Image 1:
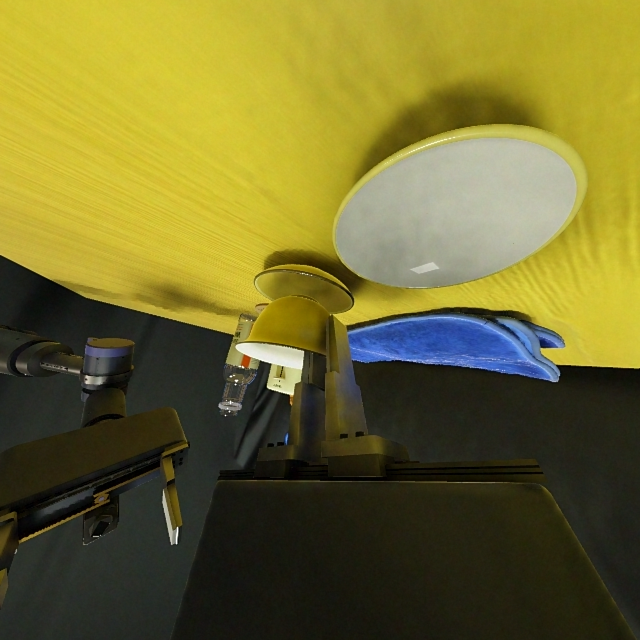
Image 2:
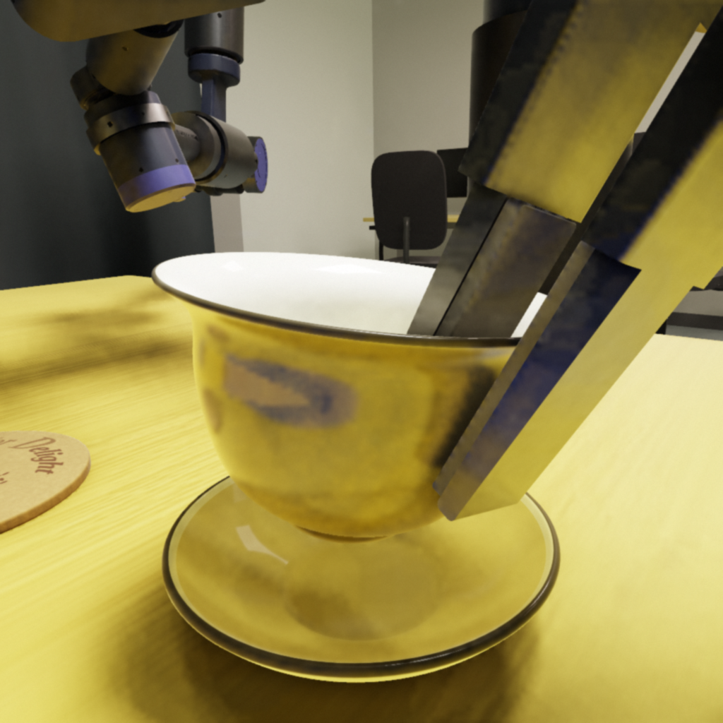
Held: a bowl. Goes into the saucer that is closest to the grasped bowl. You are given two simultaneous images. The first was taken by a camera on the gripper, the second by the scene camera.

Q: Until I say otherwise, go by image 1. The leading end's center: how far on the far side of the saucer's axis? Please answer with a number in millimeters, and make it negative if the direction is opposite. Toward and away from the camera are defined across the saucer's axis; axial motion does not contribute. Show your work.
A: Image 1: leading end at (303, 303), saucer at (304, 297)
Image 2: leading end at (344, 504), saucer at (360, 520)
Let g be the gap along the axis, d the offset away from image 1's camera, and s the offset to the right in image 1
s ≈ 0.1 mm
In image 1 it looks 5.4 mm out along the axis: 0.93 g + 0.35 d = 5.4
In image 2 it looks -3.7 mm across the axis (right is positive): -0.98 d - 0.21 s = -3.7
Solving: g = 4.4 mm, d = 3.8 mm
Final answer: 3.8
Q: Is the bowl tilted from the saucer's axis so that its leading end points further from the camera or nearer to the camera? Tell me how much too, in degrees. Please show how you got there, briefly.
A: If it were straight, the bowl would be seen about 71° from end-on
It's seen about 63° from end-on
Its back end leans 71 - 63 = 8° nearer to the camera, so its leading end points further from the camera
Final answer: 8° further
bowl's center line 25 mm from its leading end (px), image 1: (297, 326)
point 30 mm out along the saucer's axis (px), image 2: (357, 408)
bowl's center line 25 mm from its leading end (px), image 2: (355, 411)
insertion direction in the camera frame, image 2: [0.02, 0.96, 0.27]
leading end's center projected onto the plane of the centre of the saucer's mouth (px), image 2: (345, 519)
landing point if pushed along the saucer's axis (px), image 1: (304, 299)
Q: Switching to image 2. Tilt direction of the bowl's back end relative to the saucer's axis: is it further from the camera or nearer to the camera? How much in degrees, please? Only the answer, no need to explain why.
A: 1° nearer
